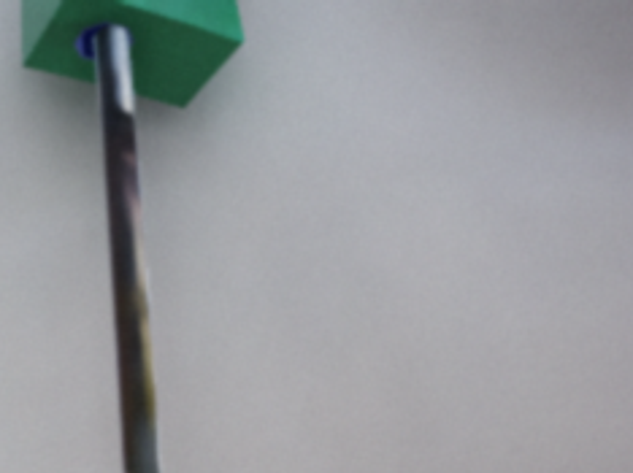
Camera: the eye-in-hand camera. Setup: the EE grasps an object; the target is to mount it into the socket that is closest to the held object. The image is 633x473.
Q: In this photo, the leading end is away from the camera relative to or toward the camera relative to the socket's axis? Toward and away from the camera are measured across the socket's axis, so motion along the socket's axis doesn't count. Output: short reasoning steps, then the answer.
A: Leading end at (110, 34), socket at (103, 42)
Gap along the axis ≈ 1.2 mm
Pushed straight in, it lands at (110, 31)
Its miss has a component of 10.5 px toward the camera
Scale that way ≈ 2.77 px/mm
Offset = 10.5 / 2.77 = 3.8 mm
Final answer: toward

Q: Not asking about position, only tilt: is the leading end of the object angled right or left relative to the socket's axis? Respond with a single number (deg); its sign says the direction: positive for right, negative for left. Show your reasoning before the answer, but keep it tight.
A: Leading end at (110, 34)
50 mm back along its center line: (122, 190)
If it were straight, that would be at (125, 187)
The difference has a component of 2.7 px left
At about 4.76 px/mm, that's 2.7 / 4.76 = 0.6 mm
Its tail end leans asin(0.6 / 50) = 1° that way, so its leading end points right
Final answer: 1

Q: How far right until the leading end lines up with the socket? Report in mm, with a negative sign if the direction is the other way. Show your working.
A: Leading end at (110, 34), socket at (103, 42)
Gap along the axis ≈ 1.2 mm
Pushed straight in, it lands at (110, 31)
Its miss has a component of 7.3 px right
Scale that way ≈ 4.23 px/mm
Offset = 7.3 / 4.23 = 1.7 mm
Final answer: -1.7
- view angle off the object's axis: 44°
